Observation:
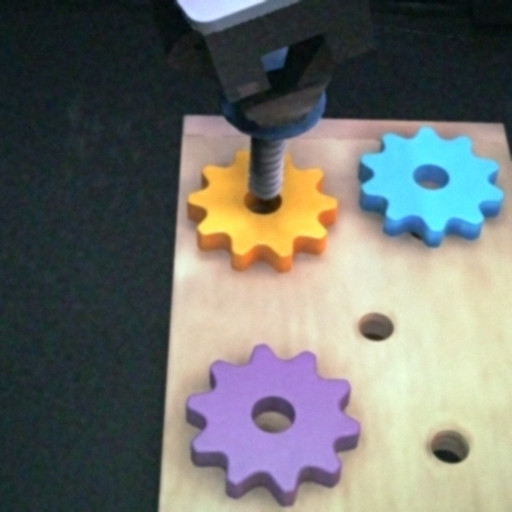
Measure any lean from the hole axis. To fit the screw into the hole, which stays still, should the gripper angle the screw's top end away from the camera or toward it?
Angle the top end 7 degrees away from the camera.
